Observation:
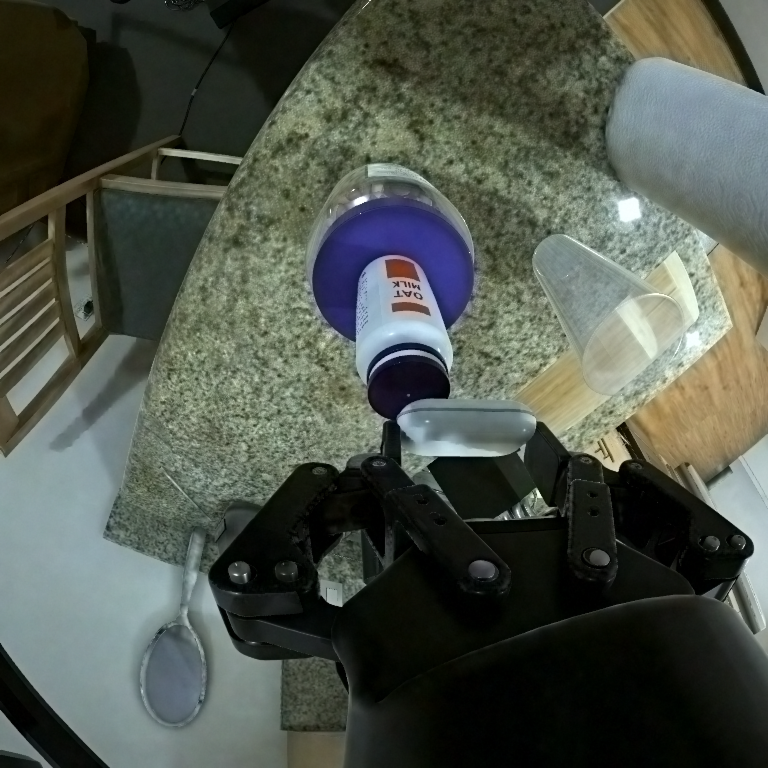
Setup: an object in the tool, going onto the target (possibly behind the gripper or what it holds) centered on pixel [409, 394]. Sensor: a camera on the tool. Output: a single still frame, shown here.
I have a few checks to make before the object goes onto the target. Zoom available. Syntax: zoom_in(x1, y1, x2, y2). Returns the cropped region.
zoom_in(270, 200, 580, 510)
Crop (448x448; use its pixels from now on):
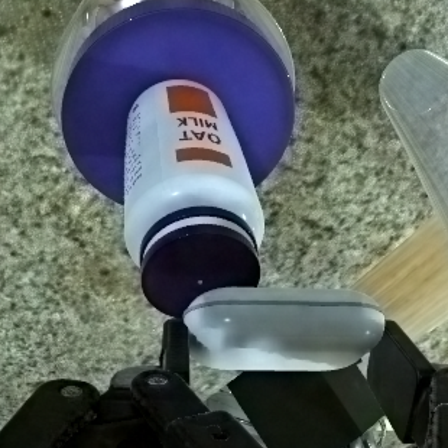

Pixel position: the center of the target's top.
[201, 280]

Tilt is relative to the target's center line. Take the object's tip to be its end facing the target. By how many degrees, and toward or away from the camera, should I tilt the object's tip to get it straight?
24.5 degrees, away from the camera.

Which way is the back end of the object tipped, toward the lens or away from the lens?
Away from the lens

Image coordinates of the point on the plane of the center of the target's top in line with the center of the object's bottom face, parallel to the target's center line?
[272, 275]

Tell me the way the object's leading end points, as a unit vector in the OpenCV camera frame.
[0.04, -0.93, 0.37]

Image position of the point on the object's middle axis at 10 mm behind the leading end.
[281, 334]

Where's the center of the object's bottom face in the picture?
[280, 303]

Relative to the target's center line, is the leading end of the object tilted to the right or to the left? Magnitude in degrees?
11.5° right

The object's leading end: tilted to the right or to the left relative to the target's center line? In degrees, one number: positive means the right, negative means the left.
11.5
